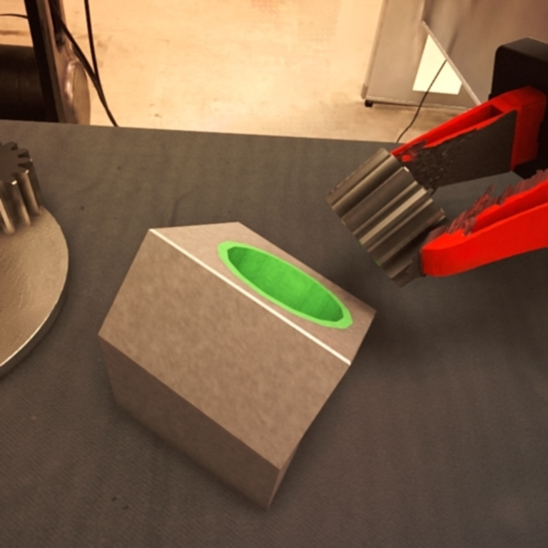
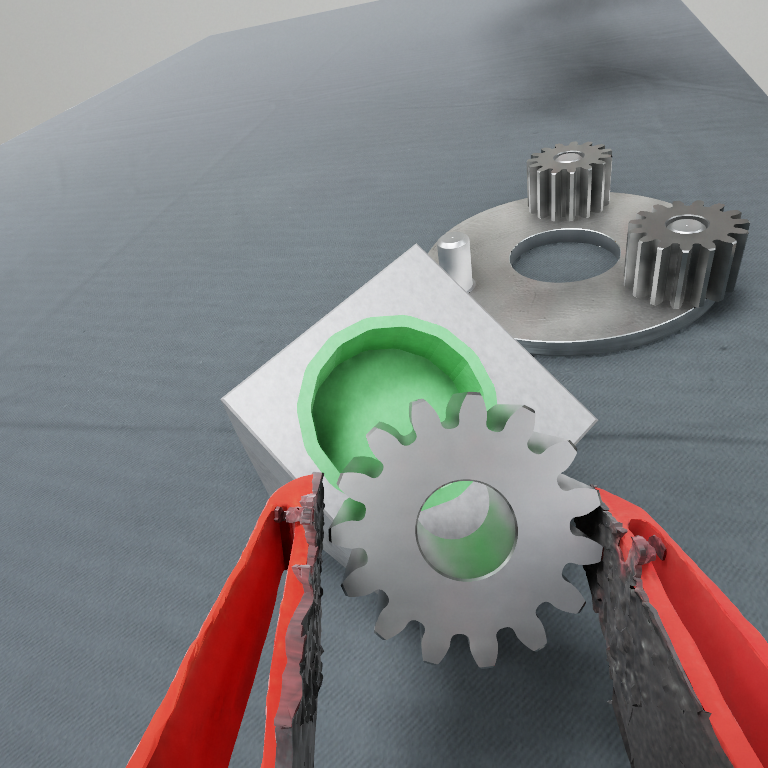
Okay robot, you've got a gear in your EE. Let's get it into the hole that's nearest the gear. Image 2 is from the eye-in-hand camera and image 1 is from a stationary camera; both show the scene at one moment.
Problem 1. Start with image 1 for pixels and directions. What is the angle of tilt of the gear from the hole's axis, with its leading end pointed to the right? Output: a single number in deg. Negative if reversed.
-18.8

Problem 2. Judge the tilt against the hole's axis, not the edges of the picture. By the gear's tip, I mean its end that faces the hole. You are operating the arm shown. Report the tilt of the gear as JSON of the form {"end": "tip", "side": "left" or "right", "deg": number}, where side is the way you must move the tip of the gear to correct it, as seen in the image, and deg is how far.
{"end": "tip", "side": "right", "deg": 18.8}

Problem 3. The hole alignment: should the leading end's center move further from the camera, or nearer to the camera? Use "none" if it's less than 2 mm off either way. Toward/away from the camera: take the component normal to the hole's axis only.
nearer

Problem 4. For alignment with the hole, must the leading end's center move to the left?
yes
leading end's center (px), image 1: (363, 242)
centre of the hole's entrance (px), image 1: (286, 281)
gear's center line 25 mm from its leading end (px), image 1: (419, 195)
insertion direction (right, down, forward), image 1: [-0.48, 0.83, 0.27]
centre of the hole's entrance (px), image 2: (400, 408)
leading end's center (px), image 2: (451, 500)
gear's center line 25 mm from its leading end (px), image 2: (465, 529)
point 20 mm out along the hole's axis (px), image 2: (416, 382)
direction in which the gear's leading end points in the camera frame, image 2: [0.03, 0.03, 1.00]
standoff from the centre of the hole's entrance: 21.6 mm
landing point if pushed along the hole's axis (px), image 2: (427, 511)
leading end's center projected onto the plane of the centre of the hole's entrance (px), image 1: (331, 292)

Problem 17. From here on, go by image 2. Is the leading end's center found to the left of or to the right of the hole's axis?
right

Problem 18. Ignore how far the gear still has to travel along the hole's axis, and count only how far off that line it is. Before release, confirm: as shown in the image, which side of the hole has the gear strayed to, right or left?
Right
